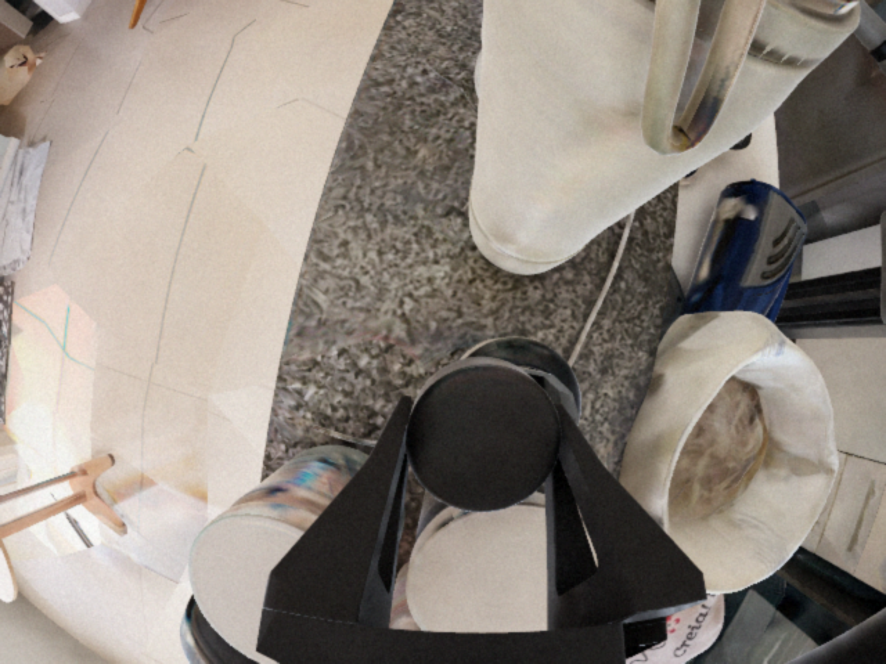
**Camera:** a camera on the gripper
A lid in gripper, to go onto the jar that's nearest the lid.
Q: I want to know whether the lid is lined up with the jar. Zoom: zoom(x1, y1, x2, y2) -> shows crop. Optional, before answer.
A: zoom(240, 200, 580, 540)
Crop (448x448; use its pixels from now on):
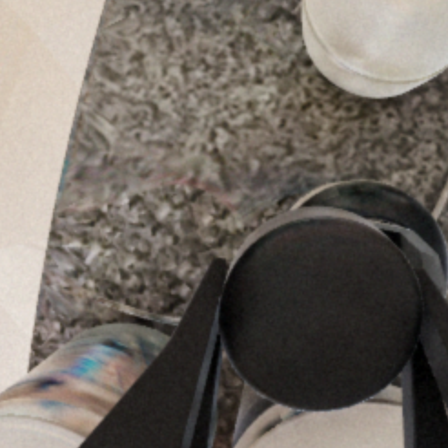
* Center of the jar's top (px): (379, 293)
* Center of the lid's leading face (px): (316, 296)
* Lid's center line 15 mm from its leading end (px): (321, 315)
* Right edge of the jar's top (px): (446, 291)
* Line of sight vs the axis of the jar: 15.5 deg
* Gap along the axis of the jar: 17.8 mm
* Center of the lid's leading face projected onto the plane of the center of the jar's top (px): (311, 284)
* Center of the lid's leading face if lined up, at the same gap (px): (392, 306)
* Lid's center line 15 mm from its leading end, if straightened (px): (320, 309)
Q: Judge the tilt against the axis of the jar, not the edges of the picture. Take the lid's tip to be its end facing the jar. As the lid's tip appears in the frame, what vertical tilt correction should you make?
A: Tip tilted down
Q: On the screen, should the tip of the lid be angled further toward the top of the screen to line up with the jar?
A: No
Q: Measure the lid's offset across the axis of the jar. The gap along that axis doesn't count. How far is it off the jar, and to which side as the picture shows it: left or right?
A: 19.9 mm to the left
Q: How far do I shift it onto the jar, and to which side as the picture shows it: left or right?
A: 19.9 mm to the right
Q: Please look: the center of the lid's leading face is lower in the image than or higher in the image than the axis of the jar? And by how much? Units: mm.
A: Higher, 3.2 mm
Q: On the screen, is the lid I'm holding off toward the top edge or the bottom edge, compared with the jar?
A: top
